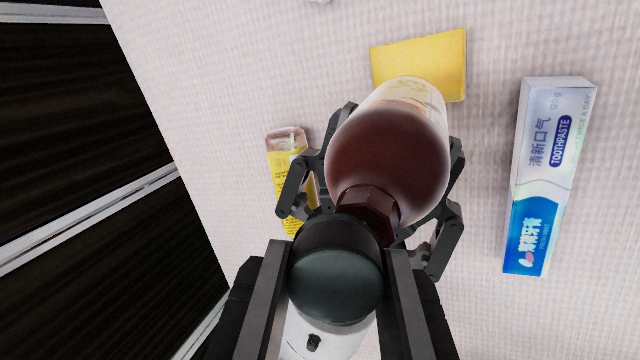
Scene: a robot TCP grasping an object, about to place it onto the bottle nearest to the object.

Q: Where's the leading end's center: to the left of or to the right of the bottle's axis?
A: left
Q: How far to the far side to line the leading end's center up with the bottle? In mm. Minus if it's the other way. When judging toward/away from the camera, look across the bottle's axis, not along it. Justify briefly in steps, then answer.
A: Leading end at (335, 250), bottle at (360, 230)
Gap along the axis ≈ 8.0 mm
Pushed straight on, it lands at (341, 236)
Its miss has a component of 12.1 px to the far side
Scale that way ≈ 2.2 px/mm
Offset = 12.1 / 2.2 = 5.5 mm
Answer: -5.5
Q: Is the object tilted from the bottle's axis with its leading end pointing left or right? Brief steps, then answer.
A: Leading end at (335, 250)
10 mm back along its center line: (335, 271)
If it were straight, that would be at (326, 271)
The difference has a component of 7.8 px right
At about 3.28 px/mm, that's 7.8 / 3.28 = 2.4 mm
Its tail end leans asin(2.4 / 10) = 14° that way, so its leading end points left
Answer: left
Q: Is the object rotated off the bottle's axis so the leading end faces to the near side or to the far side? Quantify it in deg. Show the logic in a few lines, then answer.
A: Leading end at (335, 250)
10 mm back along its center line: (335, 271)
If it were straight, that would be at (326, 271)
The difference has a component of 2.8 px to the near side
At about 2.29 px/mm, that's 2.8 / 2.29 = 1.2 mm
Its tail end leans asin(1.2 / 10) = 7° that way, so its leading end points to the far side
Answer: 7° to the far side
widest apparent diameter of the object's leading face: 88 px
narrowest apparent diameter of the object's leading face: 71 px
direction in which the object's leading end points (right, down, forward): [0.06, -0.41, 0.91]
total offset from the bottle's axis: 7.6 mm
